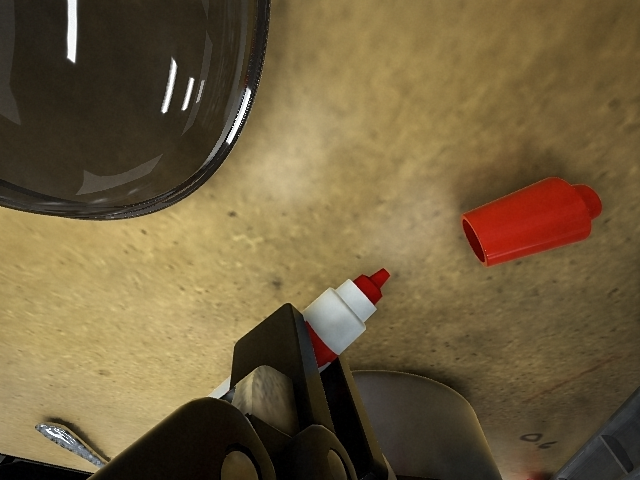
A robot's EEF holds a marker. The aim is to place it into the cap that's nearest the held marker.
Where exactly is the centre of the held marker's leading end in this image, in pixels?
(386, 271)

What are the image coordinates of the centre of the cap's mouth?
(473, 240)

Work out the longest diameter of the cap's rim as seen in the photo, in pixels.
48 px

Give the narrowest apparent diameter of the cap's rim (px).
9 px

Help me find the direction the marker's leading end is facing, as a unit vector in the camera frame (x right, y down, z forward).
[0.75, -0.66, 0.06]

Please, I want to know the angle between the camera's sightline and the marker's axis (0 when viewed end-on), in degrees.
81°

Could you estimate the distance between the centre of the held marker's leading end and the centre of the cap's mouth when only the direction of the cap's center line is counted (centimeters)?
2.59 cm

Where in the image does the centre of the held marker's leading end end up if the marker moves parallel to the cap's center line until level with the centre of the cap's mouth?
(475, 240)

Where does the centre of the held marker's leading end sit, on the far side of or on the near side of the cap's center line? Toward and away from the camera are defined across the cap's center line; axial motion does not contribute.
Near side

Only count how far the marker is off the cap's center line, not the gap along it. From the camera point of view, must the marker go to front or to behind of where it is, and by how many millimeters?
To behind, 2.5 mm

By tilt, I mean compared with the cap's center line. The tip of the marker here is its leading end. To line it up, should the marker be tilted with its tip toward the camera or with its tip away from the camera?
Tilt it 17° with its tip toward the camera.

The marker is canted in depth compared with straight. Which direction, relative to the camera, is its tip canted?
Away from the camera

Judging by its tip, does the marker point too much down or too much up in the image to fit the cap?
up

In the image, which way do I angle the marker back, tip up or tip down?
Tip down

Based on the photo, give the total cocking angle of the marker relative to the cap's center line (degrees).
28°
